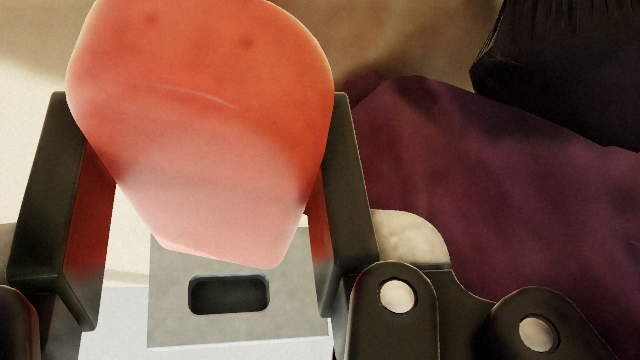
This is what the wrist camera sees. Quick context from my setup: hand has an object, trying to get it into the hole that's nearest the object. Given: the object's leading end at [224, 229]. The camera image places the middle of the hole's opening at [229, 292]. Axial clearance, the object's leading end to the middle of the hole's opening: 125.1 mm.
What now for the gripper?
Swing the object's tail end 2° toward the top of the picture, pivoting on its leading end. Twist it 14° anticlockwise, as seen from its tail end. Move the object 1.8 mm to the right and 4.4 mm toward the bottom of the picture. Then push it straight in.

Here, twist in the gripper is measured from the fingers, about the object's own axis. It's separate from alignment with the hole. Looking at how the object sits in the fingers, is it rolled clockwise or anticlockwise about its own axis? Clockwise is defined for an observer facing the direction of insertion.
Clockwise

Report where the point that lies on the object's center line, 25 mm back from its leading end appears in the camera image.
[221, 211]

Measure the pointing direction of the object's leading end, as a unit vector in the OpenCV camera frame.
[-0.15, 0.30, 0.94]

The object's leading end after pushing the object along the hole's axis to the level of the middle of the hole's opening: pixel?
[226, 284]
